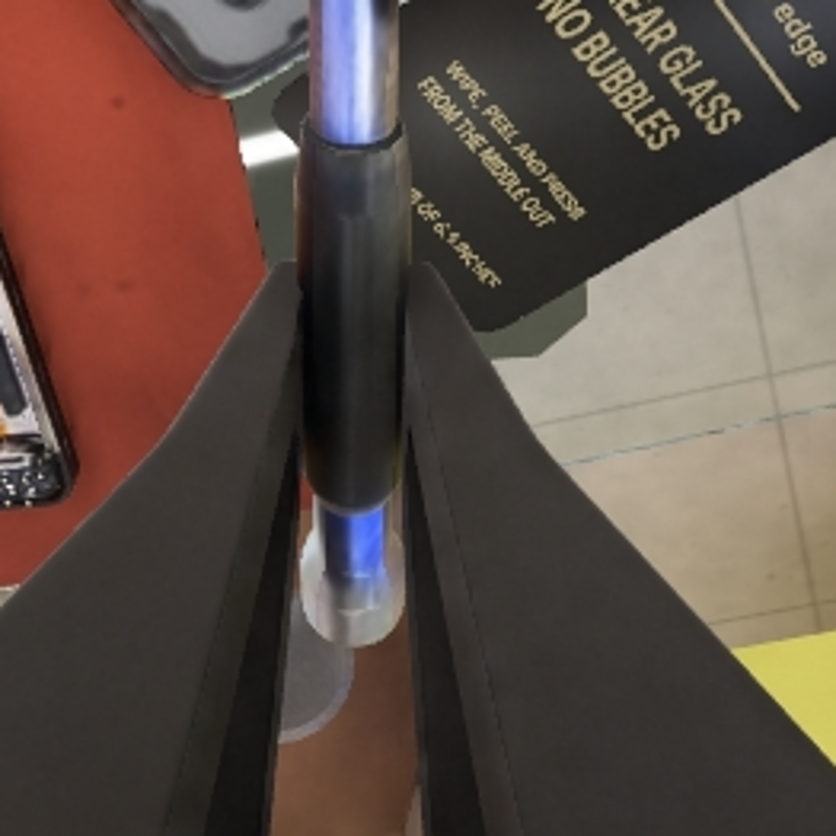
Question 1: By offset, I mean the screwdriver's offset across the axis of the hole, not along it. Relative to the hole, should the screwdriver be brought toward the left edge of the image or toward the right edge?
It should be brought toward the left edge.
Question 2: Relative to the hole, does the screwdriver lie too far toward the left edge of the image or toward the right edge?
It lies too far toward the right edge.
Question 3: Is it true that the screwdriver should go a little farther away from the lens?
Yes
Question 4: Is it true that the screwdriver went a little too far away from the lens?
No
